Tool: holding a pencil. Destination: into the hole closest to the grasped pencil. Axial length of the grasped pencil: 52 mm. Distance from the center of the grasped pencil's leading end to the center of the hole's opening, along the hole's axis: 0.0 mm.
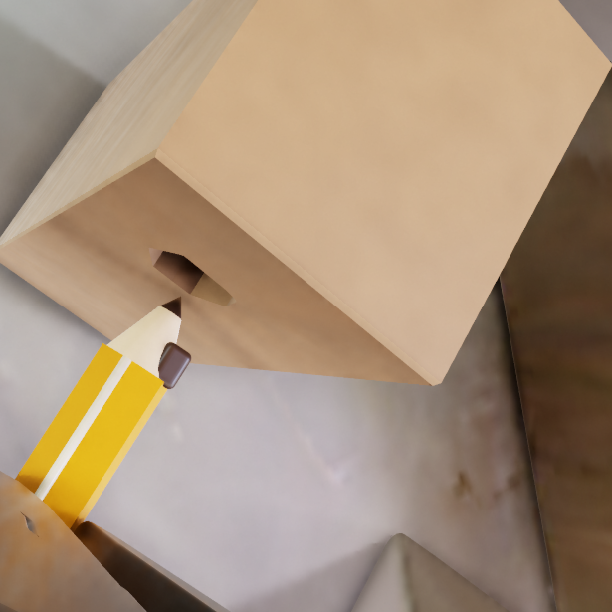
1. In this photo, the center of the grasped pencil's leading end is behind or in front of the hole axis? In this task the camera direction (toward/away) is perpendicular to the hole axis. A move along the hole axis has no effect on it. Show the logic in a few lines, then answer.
Leading end at (181, 295), hole at (189, 277)
Gap along the axis ≈ 0.0 mm
Pushed straight in, it lands at (181, 295)
Its miss has a component of 19.7 px away from the viewer
Scale that way ≈ 2.27 px/mm
Offset = 19.7 / 2.27 = 8.7 mm
=> Behind
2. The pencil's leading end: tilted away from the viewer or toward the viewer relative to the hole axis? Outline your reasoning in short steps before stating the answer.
If it were straight, the pencil would be seen about 75° from end-on
It's seen about 82° from end-on
Its rear end leans 82 - 75 = 7° away from the viewer, so its leading end points toward the viewer
=> Toward
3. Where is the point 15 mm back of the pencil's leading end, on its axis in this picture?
(114, 400)
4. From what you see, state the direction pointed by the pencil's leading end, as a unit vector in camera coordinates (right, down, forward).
[0.53, -0.84, 0.09]
